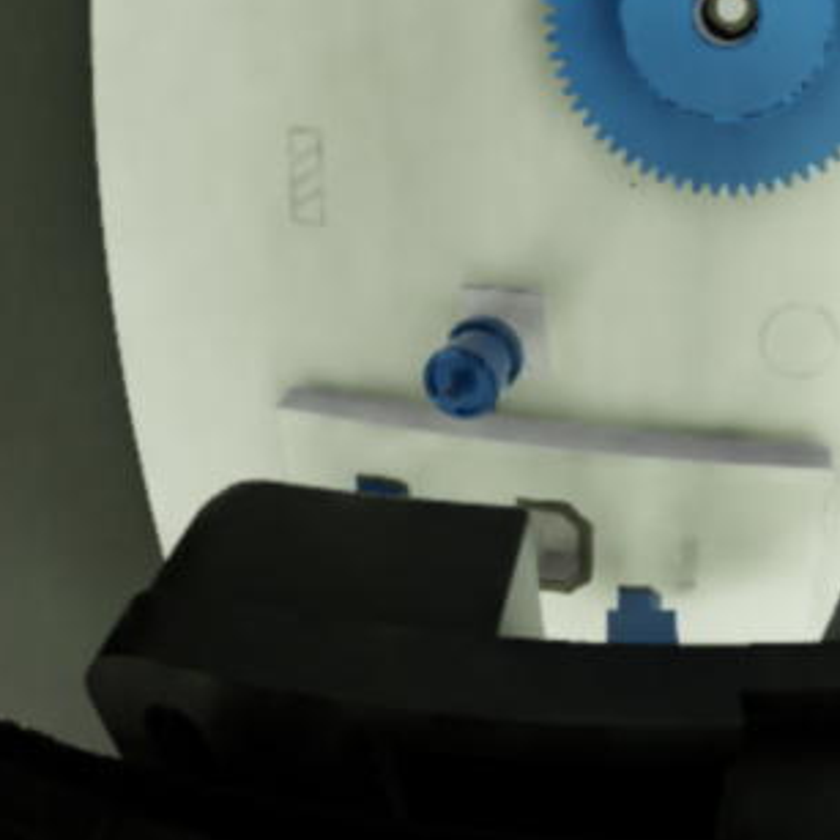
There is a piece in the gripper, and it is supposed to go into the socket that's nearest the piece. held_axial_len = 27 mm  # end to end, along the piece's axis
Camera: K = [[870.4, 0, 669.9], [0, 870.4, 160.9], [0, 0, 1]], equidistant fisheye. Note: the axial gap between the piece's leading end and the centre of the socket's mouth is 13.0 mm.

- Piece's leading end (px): [638, 619]
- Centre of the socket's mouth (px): [554, 549]
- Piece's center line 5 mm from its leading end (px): [639, 634]
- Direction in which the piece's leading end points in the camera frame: [-0.04, -0.15, 0.99]
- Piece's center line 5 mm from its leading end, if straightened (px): [635, 635]
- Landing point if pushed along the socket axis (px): [646, 579]
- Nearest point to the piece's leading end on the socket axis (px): [540, 586]
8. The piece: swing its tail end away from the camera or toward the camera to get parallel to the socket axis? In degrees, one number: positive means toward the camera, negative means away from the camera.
-3.3
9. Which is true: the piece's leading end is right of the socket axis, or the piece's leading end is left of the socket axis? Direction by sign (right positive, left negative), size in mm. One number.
19.9
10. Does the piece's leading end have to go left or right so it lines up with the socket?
Left
